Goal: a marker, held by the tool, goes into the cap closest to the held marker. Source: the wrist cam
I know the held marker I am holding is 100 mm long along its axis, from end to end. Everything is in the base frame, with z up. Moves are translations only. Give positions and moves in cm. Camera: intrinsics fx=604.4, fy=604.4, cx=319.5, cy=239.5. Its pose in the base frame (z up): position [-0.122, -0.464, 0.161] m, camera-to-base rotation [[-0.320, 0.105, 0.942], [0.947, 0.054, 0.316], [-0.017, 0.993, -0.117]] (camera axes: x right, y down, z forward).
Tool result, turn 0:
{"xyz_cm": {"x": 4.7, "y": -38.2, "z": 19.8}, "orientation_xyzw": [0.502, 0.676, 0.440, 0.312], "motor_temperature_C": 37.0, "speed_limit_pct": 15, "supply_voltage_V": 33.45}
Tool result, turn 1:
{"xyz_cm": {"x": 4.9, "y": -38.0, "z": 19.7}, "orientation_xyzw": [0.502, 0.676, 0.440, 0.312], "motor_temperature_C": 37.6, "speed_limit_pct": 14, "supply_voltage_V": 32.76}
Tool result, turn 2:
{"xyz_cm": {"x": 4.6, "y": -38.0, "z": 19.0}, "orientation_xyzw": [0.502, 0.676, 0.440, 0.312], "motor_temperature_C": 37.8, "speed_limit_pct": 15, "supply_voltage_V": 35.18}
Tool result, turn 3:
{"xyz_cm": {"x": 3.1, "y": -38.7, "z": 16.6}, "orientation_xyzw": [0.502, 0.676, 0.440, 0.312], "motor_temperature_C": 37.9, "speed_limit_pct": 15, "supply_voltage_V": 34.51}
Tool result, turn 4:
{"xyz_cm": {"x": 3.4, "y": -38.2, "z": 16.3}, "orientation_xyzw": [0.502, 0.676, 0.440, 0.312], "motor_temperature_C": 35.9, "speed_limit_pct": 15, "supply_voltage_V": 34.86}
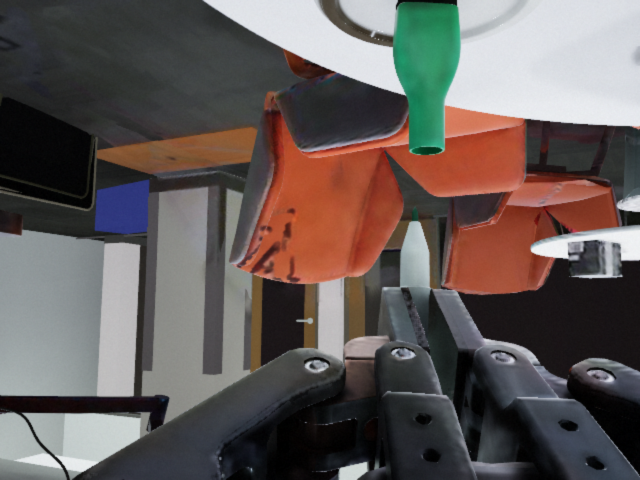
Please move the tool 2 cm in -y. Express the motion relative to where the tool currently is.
{"x": 0.0, "y": -2.0, "z": 0.0}
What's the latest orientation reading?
[0.502, 0.676, 0.440, 0.312]
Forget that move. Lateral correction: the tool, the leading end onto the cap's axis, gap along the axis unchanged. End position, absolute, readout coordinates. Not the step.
{"x": 3.2, "y": -37.9, "z": 16.3}
